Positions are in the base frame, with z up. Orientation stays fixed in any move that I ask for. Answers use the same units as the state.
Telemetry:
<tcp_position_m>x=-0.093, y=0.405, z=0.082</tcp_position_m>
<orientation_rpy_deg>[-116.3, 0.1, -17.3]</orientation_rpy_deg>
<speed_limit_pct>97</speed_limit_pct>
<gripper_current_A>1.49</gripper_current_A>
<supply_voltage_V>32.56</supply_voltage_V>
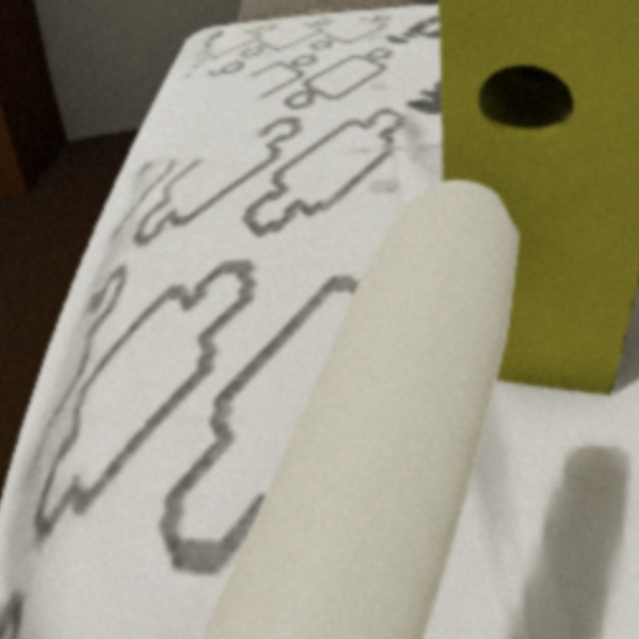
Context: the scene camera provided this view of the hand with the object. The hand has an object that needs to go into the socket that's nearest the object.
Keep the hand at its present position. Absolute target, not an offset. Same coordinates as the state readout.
x=-0.093, y=0.405, z=0.082
